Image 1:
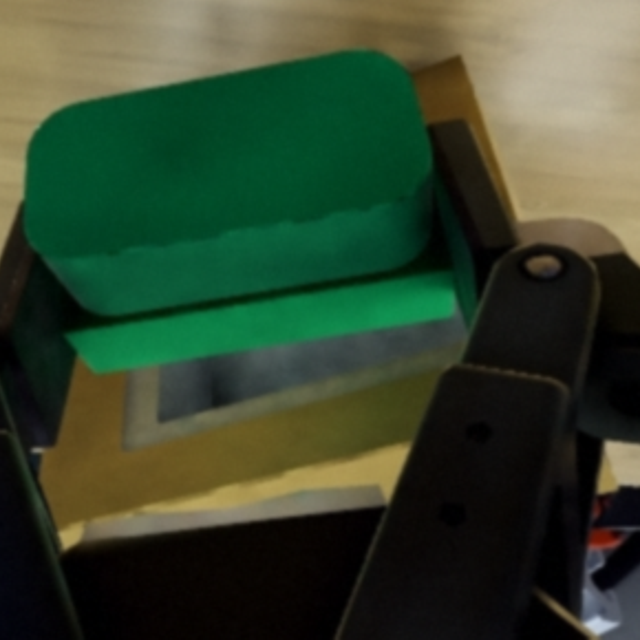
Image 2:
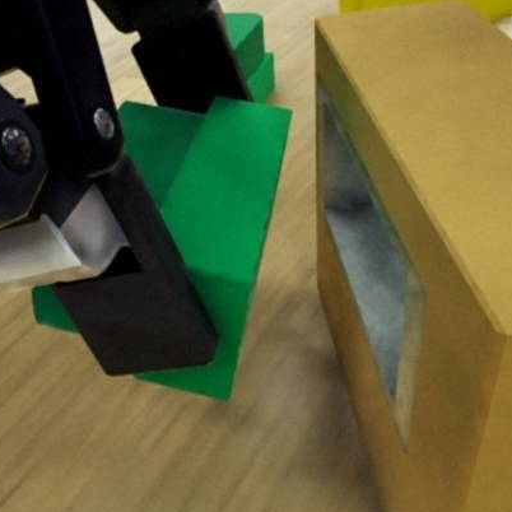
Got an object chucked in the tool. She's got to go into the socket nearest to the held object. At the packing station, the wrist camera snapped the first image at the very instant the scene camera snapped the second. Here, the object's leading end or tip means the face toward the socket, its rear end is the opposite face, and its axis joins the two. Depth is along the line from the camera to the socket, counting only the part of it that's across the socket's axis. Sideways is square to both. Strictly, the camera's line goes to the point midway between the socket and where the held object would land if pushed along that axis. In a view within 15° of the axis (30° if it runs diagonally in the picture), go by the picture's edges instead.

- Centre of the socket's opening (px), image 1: (301, 309)
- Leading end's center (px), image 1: (259, 264)
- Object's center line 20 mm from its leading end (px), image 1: (240, 212)
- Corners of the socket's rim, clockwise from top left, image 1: (162, 288), (442, 196), (480, 336), (156, 424)
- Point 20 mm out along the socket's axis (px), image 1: (258, 252)
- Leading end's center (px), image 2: (264, 239)
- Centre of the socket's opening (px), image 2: (354, 234)
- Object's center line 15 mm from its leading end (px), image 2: (196, 224)
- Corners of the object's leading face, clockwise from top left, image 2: (293, 108), (271, 214), (228, 404), (252, 281)
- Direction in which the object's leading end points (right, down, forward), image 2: [0.97, 0.20, -0.15]
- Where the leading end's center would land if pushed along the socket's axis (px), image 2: (355, 228)
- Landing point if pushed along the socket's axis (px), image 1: (301, 317)

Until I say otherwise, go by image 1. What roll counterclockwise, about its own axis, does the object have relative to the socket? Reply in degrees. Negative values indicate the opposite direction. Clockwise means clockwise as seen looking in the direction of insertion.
0.3

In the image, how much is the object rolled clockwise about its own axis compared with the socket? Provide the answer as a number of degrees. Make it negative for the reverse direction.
-0.3

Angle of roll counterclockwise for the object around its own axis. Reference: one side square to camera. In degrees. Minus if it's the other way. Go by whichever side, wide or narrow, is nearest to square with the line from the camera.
-11.6

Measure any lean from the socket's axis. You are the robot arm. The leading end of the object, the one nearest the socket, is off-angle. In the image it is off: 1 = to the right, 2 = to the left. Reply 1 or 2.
2

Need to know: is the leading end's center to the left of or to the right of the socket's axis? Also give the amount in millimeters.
1.1 mm left

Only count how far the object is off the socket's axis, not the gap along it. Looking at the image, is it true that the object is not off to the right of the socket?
Yes

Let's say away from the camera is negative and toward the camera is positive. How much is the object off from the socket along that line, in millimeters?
+1.5 mm

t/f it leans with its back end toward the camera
true

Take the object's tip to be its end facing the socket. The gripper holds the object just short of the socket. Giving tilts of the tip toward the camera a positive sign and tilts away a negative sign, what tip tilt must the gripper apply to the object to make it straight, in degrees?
+17.7°
